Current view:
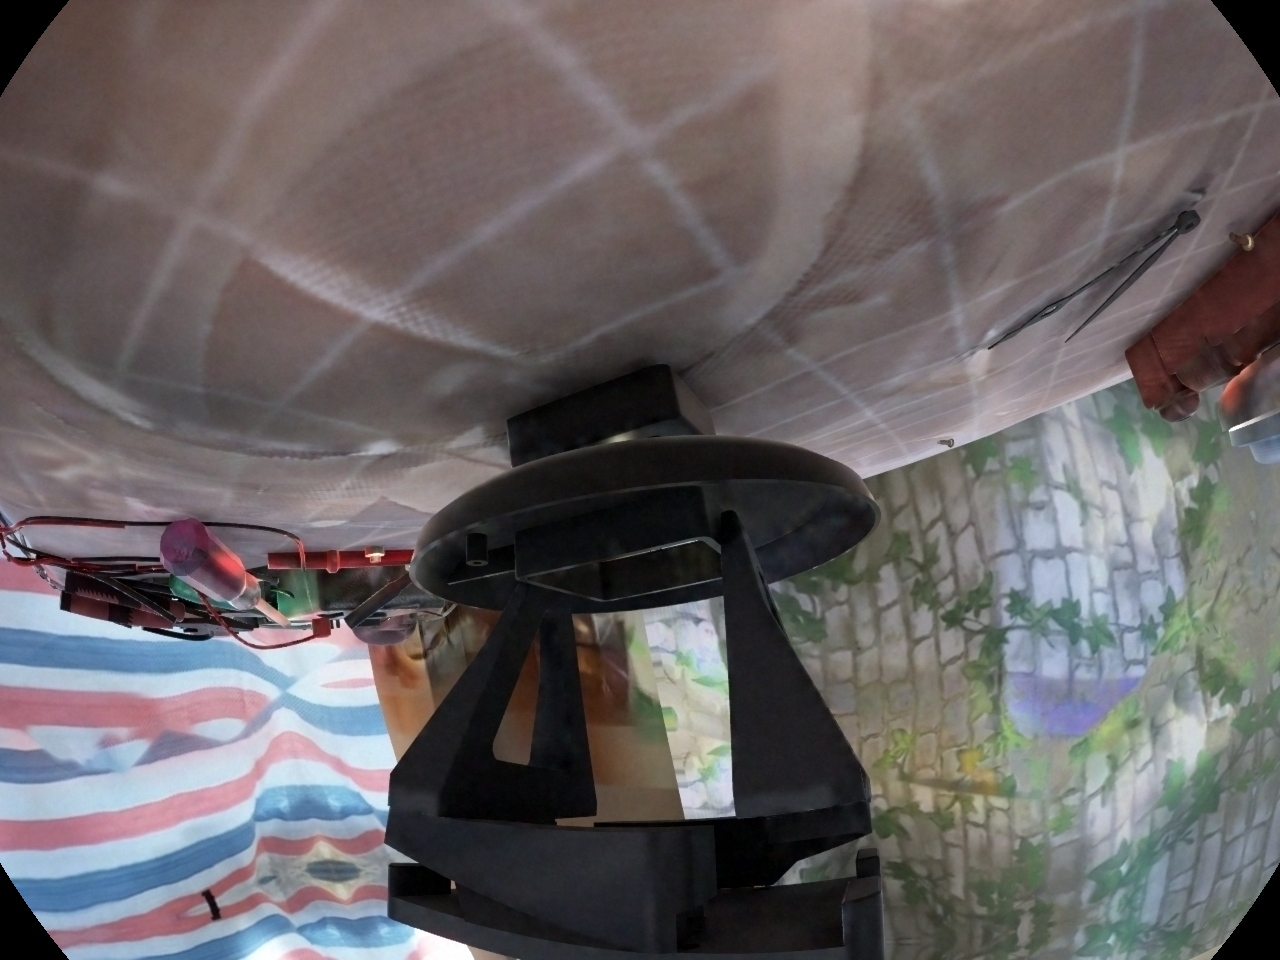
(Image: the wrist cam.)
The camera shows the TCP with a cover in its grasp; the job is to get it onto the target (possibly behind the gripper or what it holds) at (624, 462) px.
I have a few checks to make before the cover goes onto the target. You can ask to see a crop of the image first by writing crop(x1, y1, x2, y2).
crop(450, 220, 1020, 790)
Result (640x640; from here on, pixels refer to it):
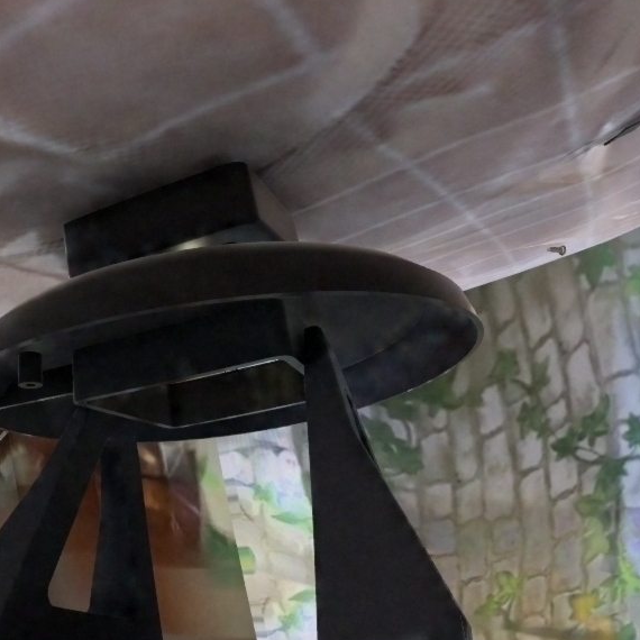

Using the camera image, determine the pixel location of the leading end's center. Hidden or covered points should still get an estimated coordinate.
(208, 348)

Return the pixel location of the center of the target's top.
(195, 271)

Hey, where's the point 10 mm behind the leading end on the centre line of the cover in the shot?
(212, 386)

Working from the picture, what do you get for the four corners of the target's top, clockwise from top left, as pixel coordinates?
(61, 281), (256, 217), (308, 264), (155, 308)

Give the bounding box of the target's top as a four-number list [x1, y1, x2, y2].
[61, 217, 308, 308]

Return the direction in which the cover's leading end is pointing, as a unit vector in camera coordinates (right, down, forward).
[-0.12, -0.91, 0.39]

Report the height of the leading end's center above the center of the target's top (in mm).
17.0 mm

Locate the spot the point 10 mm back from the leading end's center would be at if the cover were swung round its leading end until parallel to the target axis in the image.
(215, 386)

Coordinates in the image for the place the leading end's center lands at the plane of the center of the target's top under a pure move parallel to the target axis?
(196, 285)

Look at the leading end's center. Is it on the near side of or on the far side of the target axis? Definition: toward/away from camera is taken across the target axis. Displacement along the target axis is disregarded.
Far side

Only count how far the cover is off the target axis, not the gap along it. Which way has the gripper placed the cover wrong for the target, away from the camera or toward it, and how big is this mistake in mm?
Away from the camera, 13.2 mm.

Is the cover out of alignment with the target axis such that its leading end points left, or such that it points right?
Right

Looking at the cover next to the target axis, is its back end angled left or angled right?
Left

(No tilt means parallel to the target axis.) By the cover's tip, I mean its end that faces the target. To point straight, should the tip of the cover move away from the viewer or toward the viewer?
toward

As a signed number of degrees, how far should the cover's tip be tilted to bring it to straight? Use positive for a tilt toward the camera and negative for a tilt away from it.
+9°

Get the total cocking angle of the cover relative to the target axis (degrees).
10 degrees
